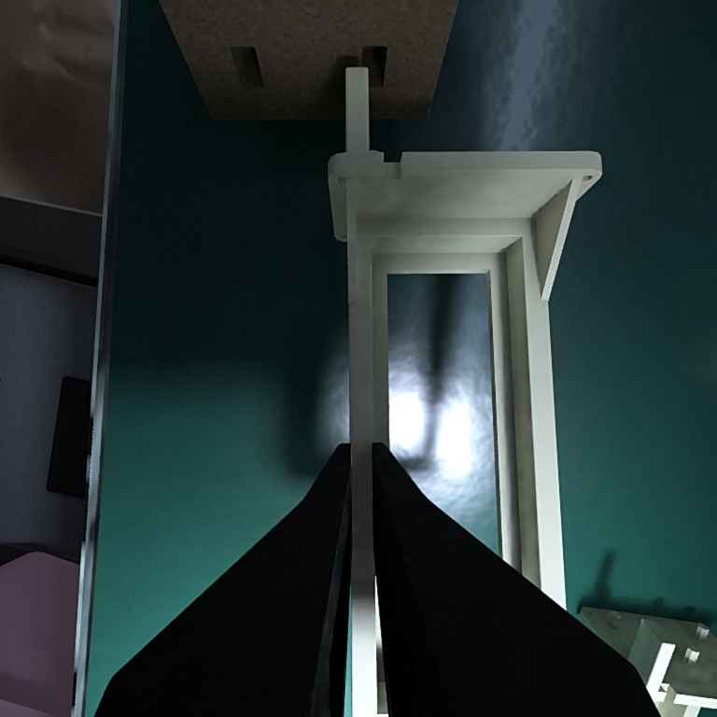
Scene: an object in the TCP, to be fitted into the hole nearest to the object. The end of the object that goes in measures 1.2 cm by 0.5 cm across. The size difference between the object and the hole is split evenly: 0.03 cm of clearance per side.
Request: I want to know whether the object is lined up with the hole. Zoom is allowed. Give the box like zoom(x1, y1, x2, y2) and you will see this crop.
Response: zoom(230, 20, 490, 280)
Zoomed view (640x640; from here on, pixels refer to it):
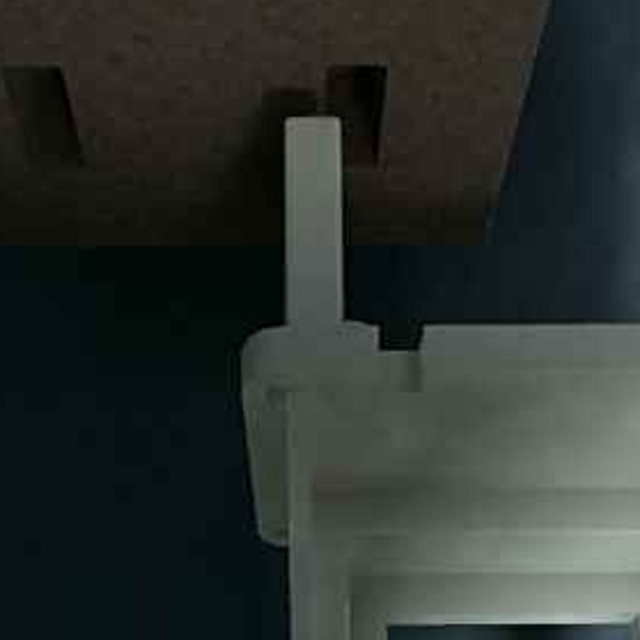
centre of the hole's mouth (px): (353, 118)
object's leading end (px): (312, 161)
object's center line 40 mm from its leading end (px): (316, 573)
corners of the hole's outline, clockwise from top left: (326, 65), (388, 65), (377, 166), (322, 166)
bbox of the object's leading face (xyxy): [284, 113, 340, 204]
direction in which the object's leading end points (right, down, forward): [-0.01, -0.99, 0.12]
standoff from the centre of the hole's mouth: 0.57 cm
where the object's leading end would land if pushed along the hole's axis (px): (310, 106)
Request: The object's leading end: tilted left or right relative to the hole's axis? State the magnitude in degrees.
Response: right, 1°
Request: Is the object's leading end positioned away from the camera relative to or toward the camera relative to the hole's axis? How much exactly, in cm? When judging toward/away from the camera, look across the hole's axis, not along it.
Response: toward, 0.18 cm
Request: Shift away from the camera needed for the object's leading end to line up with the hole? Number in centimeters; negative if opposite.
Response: 0.18
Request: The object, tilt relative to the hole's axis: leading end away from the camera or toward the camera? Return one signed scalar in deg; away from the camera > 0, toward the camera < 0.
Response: -1
